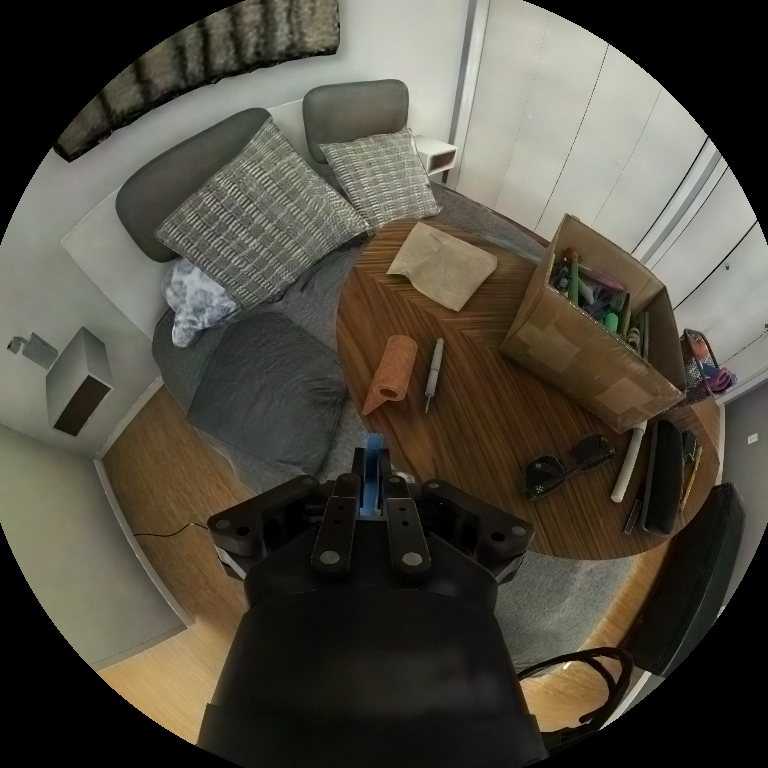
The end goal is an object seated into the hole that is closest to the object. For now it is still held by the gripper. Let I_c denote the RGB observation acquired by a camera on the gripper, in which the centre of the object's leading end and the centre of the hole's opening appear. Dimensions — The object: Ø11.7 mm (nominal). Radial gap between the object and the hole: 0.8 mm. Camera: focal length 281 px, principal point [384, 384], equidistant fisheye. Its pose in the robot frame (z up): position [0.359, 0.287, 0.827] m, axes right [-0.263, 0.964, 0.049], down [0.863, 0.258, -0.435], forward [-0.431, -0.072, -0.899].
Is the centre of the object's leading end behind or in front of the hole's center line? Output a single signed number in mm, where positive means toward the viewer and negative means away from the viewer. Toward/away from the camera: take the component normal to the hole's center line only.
0.0
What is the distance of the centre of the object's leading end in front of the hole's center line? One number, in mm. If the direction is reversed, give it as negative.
0.0
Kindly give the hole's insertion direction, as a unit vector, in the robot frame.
[-1.00, 0.00, 0.00]
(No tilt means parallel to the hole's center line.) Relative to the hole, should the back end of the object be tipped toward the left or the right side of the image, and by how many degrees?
Toward the left side, 9 degrees
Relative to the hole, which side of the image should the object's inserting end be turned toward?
Right
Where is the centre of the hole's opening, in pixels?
[388, 393]
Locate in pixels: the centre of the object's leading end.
[376, 434]
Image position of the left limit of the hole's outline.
[379, 390]
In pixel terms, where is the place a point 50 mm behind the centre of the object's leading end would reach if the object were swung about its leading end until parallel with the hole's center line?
[354, 506]
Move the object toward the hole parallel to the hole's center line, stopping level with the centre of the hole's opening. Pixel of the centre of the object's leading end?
[388, 393]
